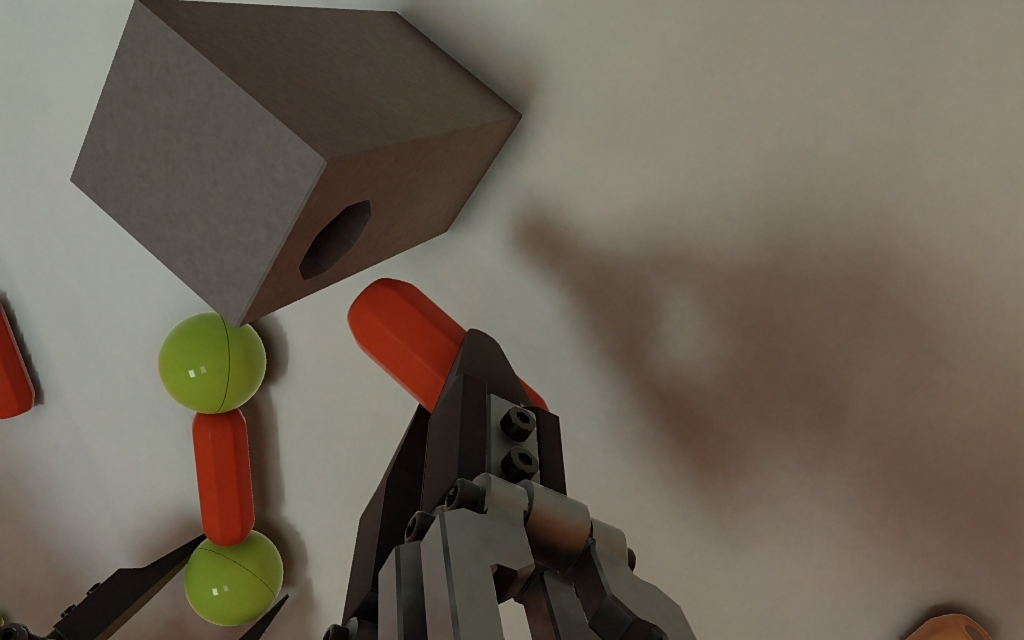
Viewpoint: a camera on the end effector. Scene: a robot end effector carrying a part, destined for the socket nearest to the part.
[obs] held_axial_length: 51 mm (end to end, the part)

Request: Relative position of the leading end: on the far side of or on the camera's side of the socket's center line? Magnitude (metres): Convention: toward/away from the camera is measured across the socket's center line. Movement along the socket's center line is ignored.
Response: far side, 0.007 m
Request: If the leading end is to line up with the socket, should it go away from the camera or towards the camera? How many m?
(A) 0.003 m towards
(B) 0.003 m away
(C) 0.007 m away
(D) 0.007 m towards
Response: D
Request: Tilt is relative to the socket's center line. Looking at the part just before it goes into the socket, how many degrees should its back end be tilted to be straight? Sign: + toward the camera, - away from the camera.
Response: -4°
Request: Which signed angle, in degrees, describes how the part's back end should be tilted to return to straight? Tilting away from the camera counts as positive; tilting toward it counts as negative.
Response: +4°
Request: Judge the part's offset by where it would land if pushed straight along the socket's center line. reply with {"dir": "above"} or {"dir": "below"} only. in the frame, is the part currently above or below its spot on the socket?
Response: {"dir": "below"}
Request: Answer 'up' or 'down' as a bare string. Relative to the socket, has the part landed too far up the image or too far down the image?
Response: down
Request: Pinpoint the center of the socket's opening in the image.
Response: (336, 240)
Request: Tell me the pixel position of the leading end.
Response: (366, 298)
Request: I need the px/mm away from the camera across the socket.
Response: 1.5
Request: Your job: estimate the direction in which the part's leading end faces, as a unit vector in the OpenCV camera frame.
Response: [-0.75, -0.64, 0.17]
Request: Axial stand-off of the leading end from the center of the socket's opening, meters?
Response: 0.012 m
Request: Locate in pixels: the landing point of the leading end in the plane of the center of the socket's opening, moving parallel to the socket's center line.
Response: (328, 265)
